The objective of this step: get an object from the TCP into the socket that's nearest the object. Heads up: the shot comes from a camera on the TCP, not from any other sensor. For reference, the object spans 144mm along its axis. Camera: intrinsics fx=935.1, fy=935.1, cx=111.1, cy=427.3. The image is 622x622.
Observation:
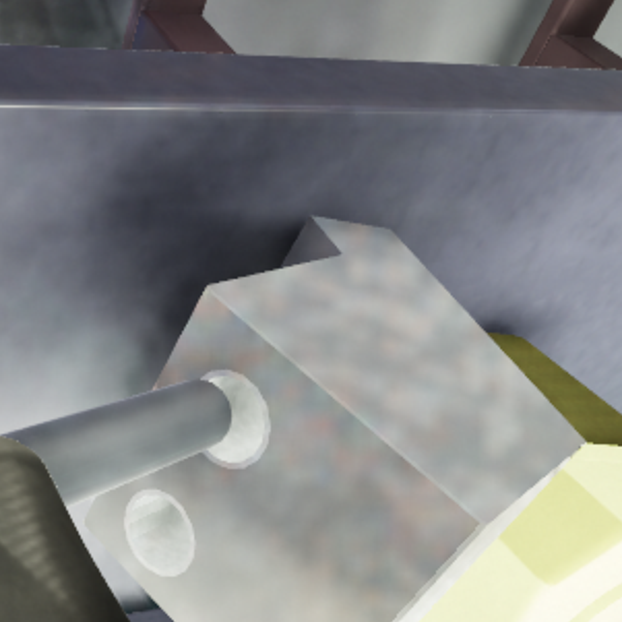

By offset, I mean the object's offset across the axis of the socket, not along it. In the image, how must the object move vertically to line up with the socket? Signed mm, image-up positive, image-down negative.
-2.3 mm
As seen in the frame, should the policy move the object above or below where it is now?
Below
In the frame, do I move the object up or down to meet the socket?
down
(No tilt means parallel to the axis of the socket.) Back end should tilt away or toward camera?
away
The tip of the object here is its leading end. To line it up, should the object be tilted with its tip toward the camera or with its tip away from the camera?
Tilt it 8° with its tip toward the camera.
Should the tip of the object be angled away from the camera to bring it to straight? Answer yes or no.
no
